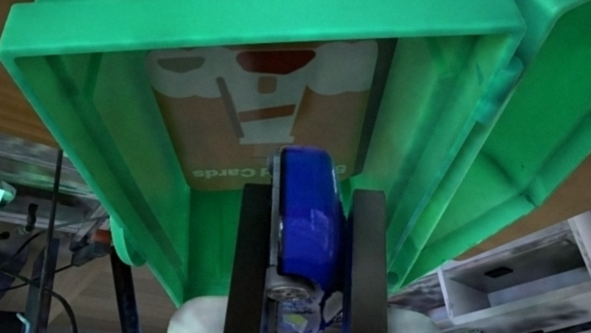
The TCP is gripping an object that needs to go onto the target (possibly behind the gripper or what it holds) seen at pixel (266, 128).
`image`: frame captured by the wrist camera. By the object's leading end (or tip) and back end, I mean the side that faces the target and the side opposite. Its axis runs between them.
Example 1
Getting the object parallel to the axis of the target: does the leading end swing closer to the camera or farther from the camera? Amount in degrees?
0°

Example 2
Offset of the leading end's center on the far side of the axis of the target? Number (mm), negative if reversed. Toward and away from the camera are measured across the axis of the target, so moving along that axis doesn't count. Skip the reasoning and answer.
+2.8

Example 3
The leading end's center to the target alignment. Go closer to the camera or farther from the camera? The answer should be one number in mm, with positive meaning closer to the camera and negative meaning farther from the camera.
+2.8
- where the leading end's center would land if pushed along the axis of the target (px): (287, 132)
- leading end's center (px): (294, 201)

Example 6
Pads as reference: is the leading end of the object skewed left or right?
left
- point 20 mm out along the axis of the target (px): (270, 186)
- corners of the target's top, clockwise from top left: (136, 47), (383, 31), (351, 181), (188, 193)

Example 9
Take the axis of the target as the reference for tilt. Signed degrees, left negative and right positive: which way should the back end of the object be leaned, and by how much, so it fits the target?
+6°
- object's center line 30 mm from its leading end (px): (293, 308)

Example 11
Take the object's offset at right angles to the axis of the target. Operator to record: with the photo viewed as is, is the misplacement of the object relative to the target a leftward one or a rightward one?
Rightward
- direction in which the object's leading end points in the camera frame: [0.03, -0.85, 0.52]
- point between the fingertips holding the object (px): (313, 206)
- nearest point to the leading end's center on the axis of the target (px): (271, 198)
